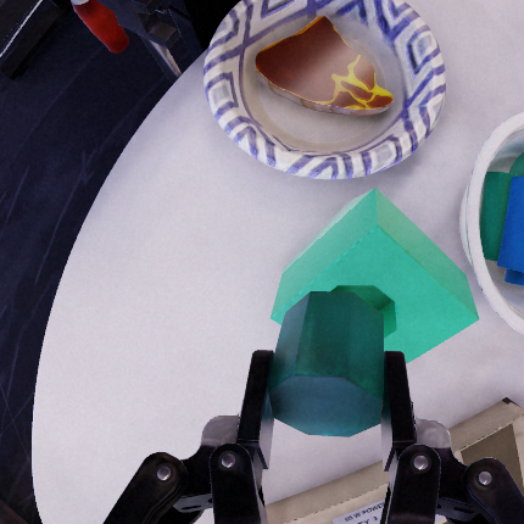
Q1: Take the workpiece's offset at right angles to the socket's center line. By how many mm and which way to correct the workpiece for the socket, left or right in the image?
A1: 9.4 mm right

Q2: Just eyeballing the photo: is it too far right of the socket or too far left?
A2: It's too far left.

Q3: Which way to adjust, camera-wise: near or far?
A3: Far.
